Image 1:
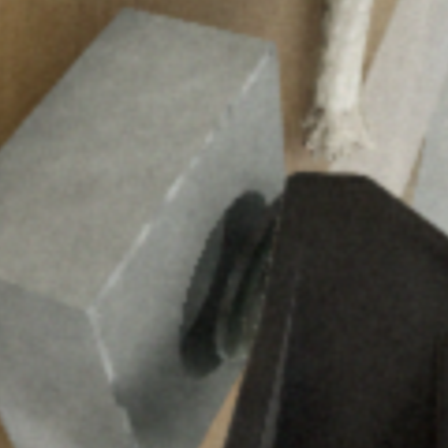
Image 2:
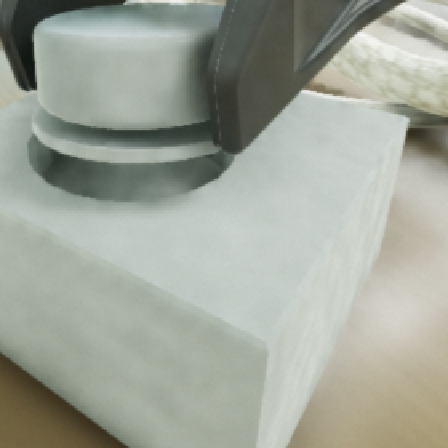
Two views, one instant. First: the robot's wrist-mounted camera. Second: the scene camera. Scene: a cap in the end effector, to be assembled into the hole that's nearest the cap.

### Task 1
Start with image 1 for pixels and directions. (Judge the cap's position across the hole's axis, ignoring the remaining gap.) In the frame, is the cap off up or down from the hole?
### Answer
up
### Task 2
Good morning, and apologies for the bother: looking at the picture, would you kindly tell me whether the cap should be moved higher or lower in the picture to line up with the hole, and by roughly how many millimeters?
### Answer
Lower, by 5 mm
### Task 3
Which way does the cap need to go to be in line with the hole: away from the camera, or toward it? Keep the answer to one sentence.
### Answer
It needs to go away from the camera.
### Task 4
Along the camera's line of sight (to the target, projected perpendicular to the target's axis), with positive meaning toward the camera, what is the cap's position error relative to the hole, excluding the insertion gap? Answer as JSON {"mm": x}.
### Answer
{"mm": 2}
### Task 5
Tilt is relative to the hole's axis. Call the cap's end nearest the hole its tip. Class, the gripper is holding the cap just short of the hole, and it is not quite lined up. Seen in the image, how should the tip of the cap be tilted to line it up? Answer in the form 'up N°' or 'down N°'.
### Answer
down 7°
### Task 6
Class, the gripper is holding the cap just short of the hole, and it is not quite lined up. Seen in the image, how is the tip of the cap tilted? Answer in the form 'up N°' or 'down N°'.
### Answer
up 7°
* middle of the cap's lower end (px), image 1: (266, 267)
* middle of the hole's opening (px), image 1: (227, 285)
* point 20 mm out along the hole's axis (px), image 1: (344, 323)
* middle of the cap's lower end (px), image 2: (143, 118)
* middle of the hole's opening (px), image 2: (131, 140)
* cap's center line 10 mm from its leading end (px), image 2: (141, 47)
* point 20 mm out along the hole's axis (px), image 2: (129, 9)
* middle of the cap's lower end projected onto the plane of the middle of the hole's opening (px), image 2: (143, 155)
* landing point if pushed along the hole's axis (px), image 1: (232, 256)
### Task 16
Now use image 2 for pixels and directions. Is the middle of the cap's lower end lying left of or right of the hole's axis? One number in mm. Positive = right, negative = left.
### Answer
2
